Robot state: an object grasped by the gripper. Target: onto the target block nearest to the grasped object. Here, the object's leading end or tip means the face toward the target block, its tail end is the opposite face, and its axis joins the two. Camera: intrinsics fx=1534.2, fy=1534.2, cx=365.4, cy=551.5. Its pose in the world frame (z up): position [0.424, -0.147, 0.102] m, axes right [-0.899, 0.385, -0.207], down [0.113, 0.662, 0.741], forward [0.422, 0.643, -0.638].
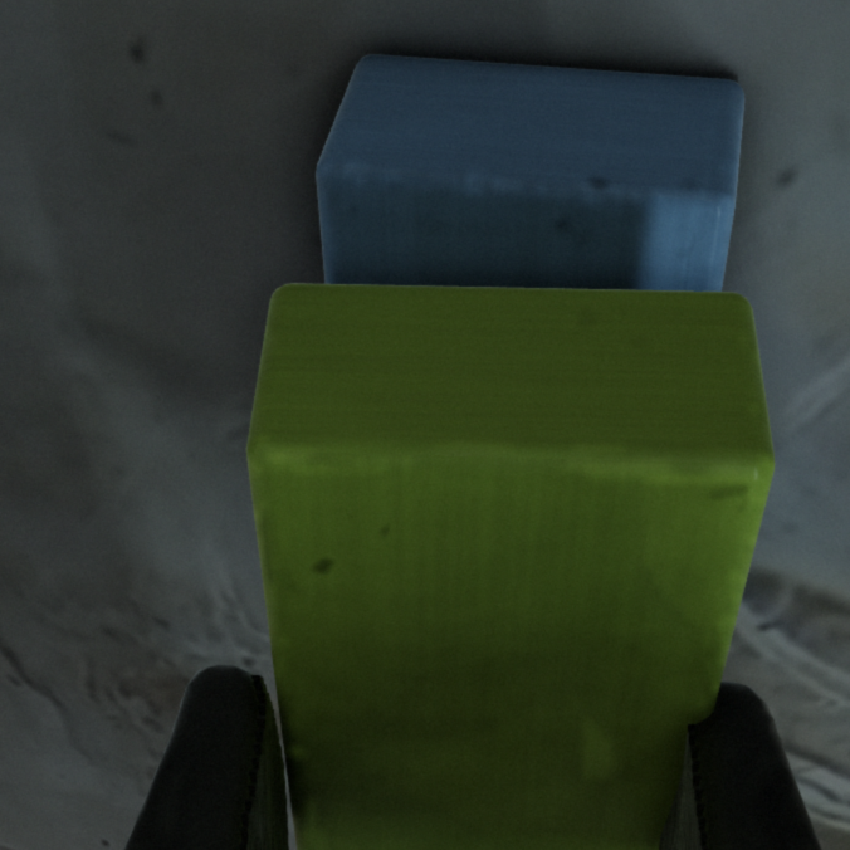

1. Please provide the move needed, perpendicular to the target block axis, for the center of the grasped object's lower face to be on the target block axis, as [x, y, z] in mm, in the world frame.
[1.5, 2.3, 0.0]
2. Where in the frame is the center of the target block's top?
(508, 489)
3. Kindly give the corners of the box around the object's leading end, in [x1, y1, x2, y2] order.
[269, 273, 754, 792]
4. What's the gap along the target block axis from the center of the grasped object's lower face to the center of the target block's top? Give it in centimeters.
1.21 cm
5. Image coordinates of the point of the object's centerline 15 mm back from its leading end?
(490, 748)
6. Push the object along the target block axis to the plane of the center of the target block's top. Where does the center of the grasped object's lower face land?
(516, 467)
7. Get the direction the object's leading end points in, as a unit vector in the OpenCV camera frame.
[0.06, -0.76, 0.64]
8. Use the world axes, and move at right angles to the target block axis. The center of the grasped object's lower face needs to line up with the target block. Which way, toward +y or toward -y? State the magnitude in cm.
+y, 0.23 cm
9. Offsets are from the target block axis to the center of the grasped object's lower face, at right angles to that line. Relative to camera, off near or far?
Near
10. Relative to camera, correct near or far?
Far
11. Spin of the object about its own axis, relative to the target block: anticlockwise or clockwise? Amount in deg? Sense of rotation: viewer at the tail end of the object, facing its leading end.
Clockwise, 1°
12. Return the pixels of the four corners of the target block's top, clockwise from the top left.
(307, 163), (742, 200), (654, 726), (352, 683)
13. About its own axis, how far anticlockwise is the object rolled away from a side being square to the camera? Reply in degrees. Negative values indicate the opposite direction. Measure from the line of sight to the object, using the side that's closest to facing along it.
-1
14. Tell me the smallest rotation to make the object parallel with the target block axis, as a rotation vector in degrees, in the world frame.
[4, 7, 0]
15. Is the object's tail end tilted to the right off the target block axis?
Yes
